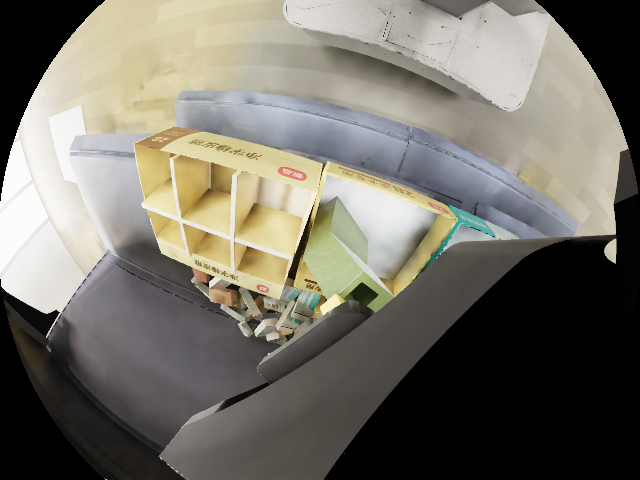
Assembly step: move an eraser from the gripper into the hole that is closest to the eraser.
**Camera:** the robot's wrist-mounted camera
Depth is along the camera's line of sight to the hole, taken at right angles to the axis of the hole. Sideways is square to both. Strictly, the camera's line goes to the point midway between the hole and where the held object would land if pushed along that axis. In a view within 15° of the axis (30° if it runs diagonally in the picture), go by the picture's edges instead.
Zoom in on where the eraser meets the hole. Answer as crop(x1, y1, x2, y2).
crop(280, 220, 430, 370)
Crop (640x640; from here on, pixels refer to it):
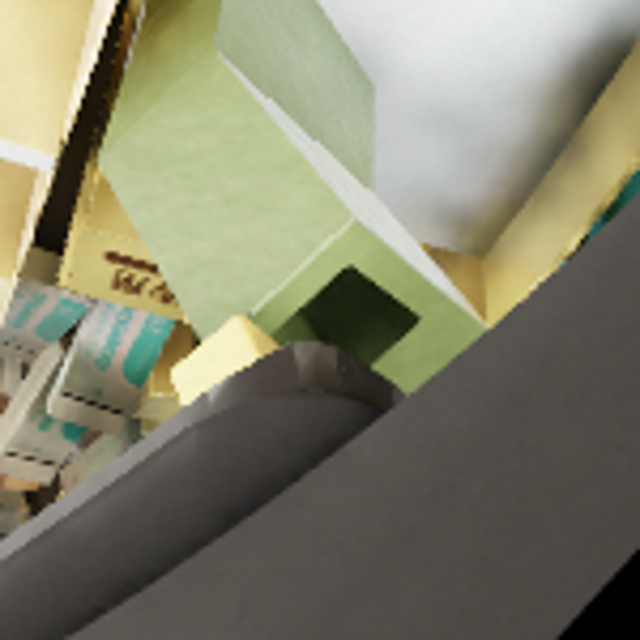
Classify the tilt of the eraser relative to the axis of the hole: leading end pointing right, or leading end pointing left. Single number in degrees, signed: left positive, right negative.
-2
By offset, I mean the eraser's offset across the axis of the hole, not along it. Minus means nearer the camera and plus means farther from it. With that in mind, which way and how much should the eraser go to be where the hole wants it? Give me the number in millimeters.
+8 mm
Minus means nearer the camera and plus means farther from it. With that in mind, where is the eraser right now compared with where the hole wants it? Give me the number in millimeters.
-8 mm
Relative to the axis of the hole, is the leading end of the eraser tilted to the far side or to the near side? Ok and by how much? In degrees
far side, 15°
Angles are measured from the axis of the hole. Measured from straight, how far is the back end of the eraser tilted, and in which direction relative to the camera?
15°, toward the camera
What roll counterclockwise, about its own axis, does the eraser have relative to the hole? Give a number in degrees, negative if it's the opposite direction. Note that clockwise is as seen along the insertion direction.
-3
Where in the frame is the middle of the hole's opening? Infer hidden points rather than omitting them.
(350, 328)
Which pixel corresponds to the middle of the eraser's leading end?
(254, 381)
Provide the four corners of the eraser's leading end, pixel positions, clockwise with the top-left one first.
(165, 369), (238, 308), (334, 390), (268, 444)
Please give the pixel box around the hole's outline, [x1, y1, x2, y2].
[265, 263, 423, 383]
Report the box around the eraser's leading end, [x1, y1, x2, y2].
[165, 308, 334, 444]
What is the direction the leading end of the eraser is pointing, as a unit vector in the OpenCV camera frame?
[-0.25, -0.37, 0.89]
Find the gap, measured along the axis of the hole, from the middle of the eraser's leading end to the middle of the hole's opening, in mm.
3 mm
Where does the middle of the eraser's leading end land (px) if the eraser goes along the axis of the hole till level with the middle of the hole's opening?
(245, 366)
